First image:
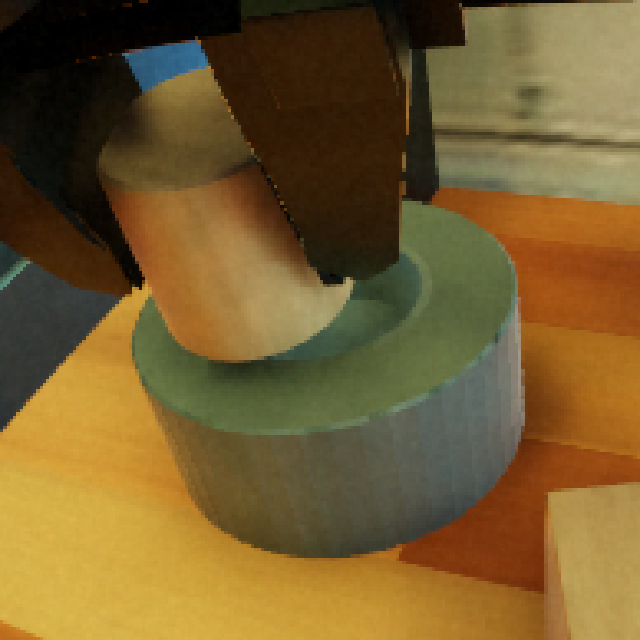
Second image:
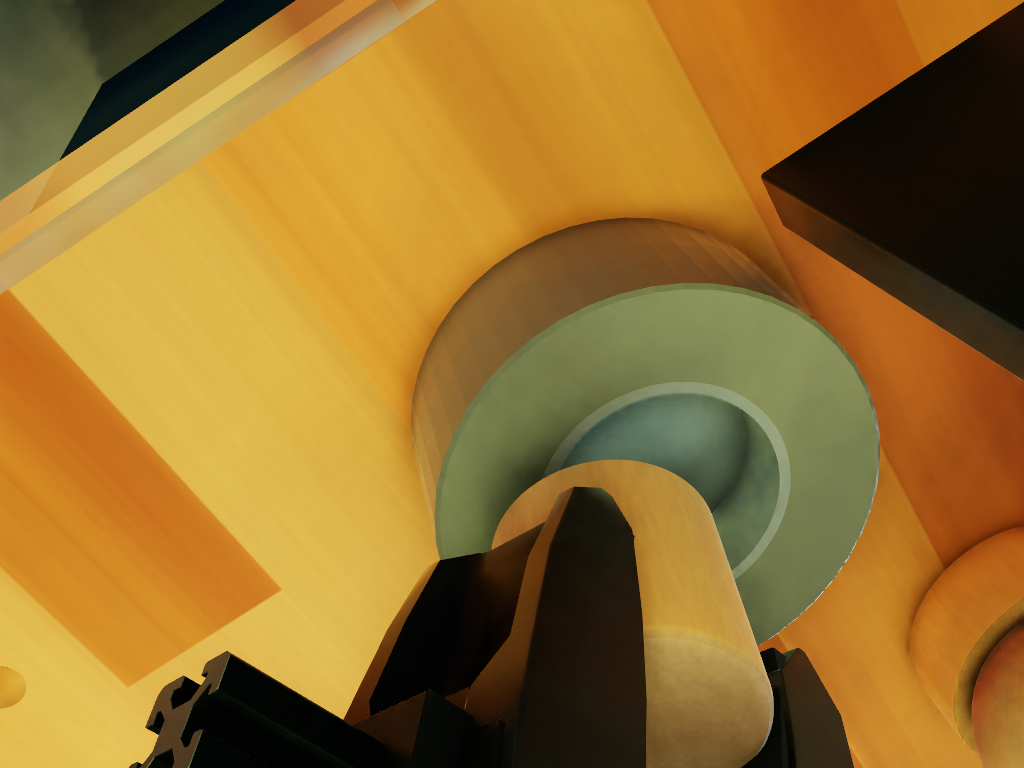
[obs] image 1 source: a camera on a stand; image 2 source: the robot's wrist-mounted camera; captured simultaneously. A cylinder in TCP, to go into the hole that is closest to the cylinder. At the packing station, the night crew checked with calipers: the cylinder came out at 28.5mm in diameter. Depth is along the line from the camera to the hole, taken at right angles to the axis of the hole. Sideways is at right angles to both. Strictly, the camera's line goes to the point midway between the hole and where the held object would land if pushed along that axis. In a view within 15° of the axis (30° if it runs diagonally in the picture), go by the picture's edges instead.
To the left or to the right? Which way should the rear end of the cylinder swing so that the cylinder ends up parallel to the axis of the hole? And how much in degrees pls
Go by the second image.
Right, 9°

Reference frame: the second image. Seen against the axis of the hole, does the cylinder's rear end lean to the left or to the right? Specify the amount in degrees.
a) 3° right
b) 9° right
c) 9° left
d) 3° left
c

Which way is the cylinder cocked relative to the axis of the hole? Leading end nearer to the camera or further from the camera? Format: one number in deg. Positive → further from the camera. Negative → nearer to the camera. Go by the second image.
-3

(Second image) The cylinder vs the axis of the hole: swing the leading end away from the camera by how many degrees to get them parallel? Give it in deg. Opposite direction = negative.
3
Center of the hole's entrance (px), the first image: [319, 293]
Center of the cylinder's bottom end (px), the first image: [258, 286]
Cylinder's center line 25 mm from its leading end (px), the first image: [209, 147]
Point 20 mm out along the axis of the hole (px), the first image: [294, 180]
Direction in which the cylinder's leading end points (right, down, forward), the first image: [0.13, 0.60, 0.79]
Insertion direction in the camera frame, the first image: [0.11, 0.72, 0.68]
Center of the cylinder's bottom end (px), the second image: [604, 551]
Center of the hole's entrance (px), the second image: [664, 501]
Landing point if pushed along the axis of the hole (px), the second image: [589, 520]
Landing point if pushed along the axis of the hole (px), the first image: [269, 327]

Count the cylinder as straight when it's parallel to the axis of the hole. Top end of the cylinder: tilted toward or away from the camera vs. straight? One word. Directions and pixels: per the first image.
toward

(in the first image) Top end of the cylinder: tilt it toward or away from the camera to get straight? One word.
away
